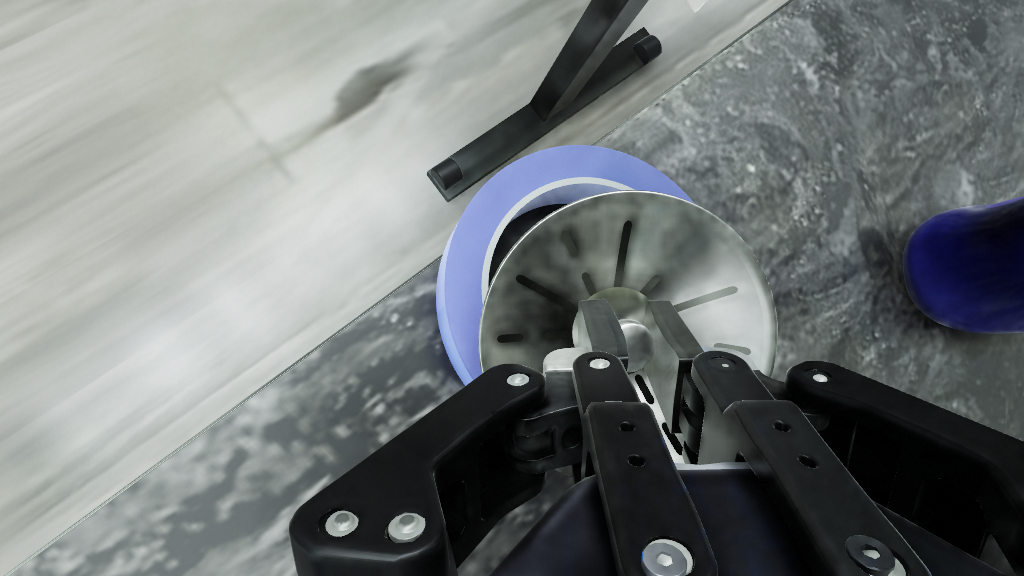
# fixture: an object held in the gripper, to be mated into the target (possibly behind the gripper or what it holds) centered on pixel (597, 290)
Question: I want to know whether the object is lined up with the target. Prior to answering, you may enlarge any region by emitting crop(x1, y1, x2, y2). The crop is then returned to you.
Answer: crop(360, 46, 890, 576)
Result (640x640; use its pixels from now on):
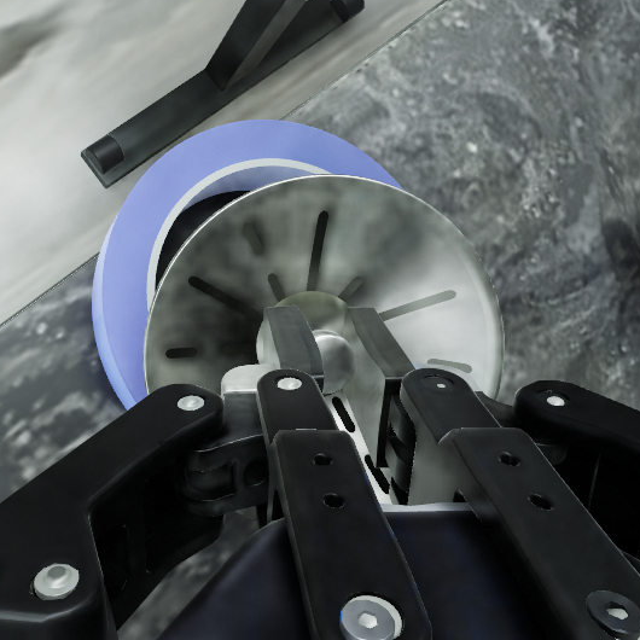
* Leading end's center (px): [309, 343]
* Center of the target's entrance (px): [286, 295]
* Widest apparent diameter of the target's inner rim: 271 px
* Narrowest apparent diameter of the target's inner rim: 247 px
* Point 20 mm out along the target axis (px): [316, 284]
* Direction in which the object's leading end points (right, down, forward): [-0.03, -0.12, 0.99]
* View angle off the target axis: 24 degrees
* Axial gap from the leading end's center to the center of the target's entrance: 16.9 mm
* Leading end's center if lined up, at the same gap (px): [311, 286]
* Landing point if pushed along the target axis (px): [284, 348]
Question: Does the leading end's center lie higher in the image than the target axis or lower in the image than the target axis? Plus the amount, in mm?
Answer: Lower, 14.2 mm
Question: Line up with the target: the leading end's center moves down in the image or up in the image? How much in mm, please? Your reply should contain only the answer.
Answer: Up, 14.2 mm
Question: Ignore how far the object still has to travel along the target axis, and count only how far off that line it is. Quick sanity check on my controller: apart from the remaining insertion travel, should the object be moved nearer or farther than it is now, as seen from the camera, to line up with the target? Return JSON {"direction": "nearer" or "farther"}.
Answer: {"direction": "farther"}
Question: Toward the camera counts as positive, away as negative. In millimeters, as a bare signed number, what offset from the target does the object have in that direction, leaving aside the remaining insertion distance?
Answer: 4.9
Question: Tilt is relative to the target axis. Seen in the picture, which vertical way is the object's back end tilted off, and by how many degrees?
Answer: Down, 11°
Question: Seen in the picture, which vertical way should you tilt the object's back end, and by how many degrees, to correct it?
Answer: Up, 11°
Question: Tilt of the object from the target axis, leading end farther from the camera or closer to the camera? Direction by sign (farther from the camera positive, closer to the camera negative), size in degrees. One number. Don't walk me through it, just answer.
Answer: 16
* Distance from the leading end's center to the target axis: 15.0 mm
